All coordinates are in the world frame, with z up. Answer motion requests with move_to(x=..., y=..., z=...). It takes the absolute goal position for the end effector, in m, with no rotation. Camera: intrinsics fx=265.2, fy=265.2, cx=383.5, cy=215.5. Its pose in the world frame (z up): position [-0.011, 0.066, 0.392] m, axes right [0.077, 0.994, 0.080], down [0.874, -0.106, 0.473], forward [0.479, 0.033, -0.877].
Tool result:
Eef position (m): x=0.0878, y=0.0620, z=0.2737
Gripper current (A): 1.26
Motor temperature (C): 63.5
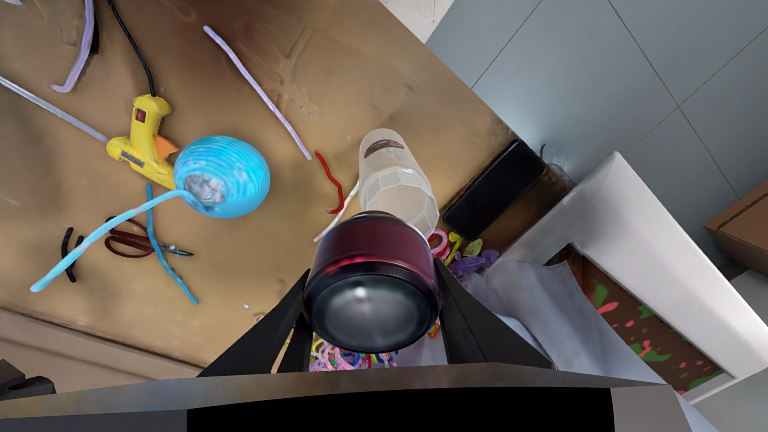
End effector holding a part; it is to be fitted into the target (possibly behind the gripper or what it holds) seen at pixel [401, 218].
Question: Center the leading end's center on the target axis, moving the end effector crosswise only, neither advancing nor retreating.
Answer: move_to(x=0.0934, y=0.0848, z=0.2737)
